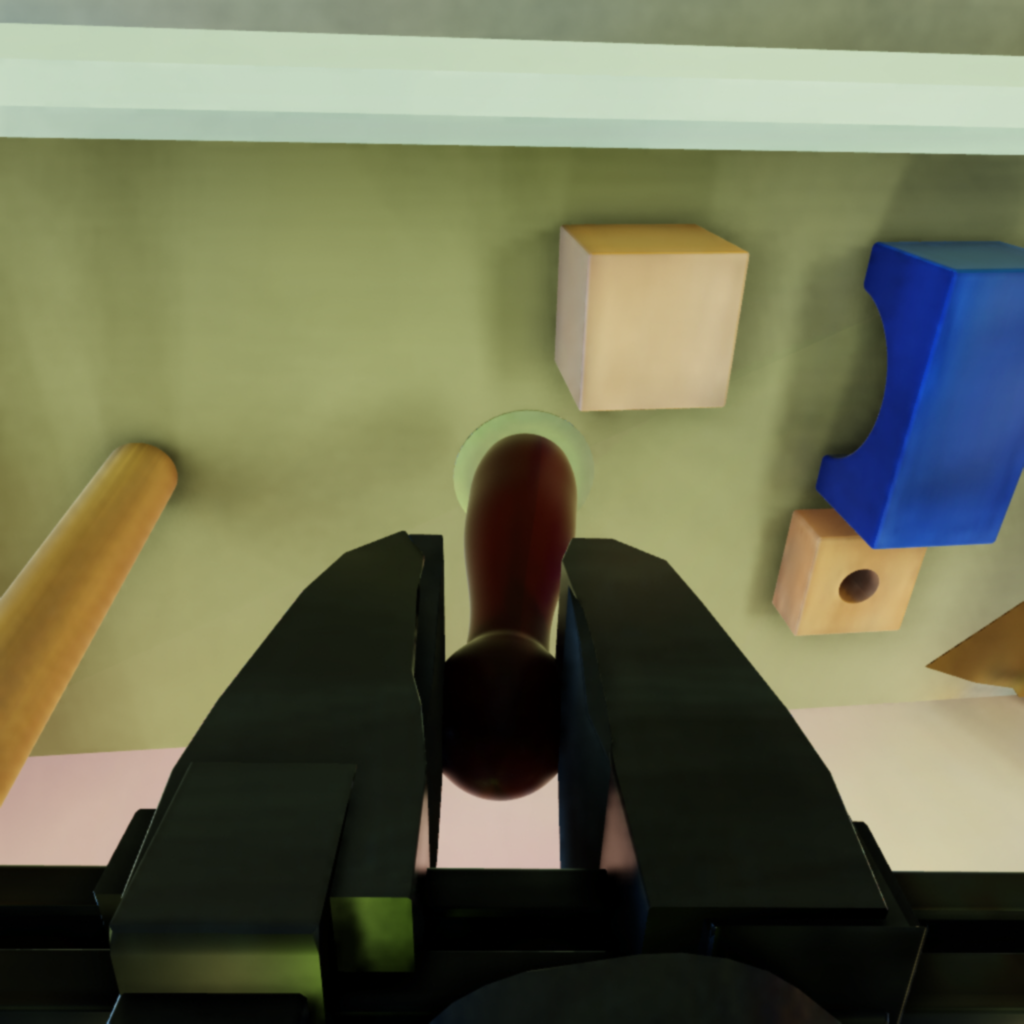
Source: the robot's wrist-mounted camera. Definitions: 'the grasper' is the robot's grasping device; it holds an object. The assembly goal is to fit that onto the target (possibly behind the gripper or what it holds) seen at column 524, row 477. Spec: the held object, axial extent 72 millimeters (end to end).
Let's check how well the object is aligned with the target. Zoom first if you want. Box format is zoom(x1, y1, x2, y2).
zoom(140, 170, 770, 800)
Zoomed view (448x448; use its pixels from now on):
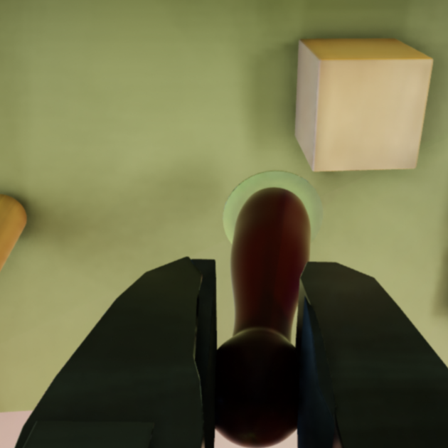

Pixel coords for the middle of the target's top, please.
(273, 218)

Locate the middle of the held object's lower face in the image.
(274, 216)

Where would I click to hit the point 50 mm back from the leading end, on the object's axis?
(261, 339)

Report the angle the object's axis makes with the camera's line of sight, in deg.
27°

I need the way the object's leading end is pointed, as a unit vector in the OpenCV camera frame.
[0.06, -0.49, 0.87]

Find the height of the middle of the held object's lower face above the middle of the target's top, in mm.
36 mm

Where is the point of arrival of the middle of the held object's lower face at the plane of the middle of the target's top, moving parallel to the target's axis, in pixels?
(260, 165)

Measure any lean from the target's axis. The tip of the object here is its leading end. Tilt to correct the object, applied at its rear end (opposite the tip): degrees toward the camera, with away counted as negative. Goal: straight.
-3°

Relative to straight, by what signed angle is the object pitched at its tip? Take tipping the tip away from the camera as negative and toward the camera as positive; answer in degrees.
-3°

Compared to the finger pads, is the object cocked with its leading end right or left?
right

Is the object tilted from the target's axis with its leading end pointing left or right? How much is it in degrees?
right, 9°

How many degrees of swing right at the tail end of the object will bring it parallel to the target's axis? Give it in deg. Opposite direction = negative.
+9

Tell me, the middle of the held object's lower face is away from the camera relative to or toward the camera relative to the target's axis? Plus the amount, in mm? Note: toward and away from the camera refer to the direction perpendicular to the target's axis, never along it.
toward, 20 mm

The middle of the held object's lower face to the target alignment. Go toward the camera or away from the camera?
away
